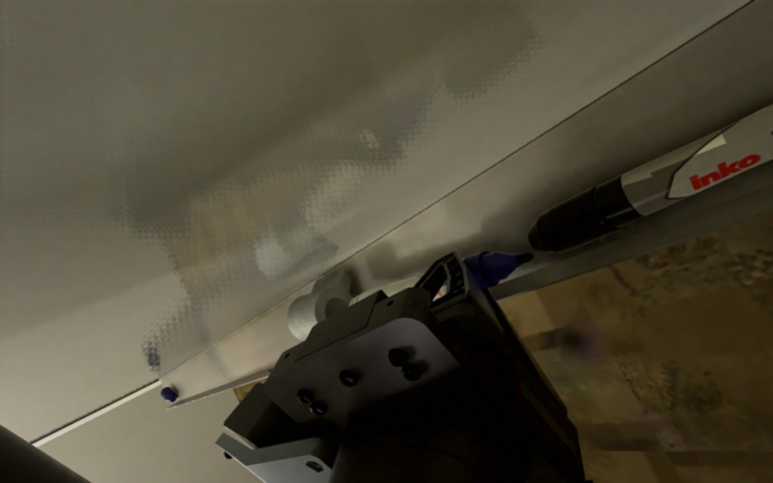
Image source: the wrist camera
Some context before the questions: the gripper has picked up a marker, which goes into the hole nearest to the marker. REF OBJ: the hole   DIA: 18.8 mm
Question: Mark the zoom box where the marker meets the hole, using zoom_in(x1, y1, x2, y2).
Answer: zoom_in(300, 260, 400, 360)
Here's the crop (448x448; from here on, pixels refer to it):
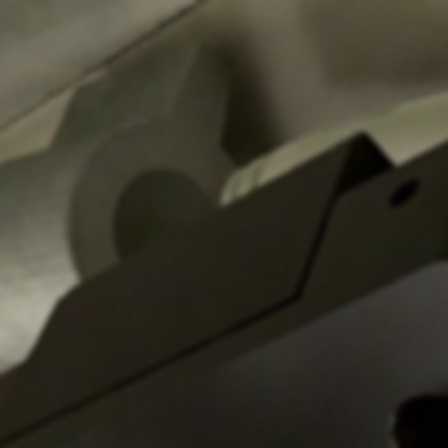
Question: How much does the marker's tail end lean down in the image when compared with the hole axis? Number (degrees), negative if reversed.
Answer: -2.6
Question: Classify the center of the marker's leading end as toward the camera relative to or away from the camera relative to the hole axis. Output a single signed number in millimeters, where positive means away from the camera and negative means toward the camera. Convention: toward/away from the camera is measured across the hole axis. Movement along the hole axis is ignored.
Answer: 4.9
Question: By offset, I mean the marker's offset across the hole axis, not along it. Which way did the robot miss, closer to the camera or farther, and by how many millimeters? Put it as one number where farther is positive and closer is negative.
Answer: +4.9 mm
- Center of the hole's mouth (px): (166, 231)
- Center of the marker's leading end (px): (256, 211)
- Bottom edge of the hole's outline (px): (179, 294)
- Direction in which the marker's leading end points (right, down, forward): [-0.65, 0.29, 0.70]
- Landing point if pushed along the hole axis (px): (193, 225)
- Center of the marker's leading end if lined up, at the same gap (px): (229, 217)
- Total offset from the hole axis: 4.9 mm
